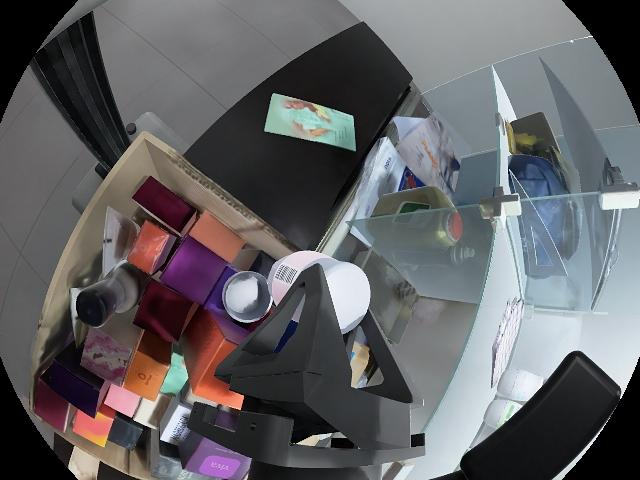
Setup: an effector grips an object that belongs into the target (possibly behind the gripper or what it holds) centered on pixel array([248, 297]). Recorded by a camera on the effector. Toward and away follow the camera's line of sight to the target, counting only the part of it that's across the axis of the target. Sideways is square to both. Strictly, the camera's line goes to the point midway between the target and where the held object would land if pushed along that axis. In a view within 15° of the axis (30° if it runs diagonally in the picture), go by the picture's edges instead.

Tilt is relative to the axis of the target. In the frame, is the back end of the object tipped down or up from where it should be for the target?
down
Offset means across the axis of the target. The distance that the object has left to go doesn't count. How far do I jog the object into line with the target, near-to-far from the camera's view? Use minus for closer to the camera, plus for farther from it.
-12 mm
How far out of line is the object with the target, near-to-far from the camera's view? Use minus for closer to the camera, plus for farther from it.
+12 mm
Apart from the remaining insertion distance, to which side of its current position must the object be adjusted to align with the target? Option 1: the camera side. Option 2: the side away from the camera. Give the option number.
1
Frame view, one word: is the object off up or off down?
up
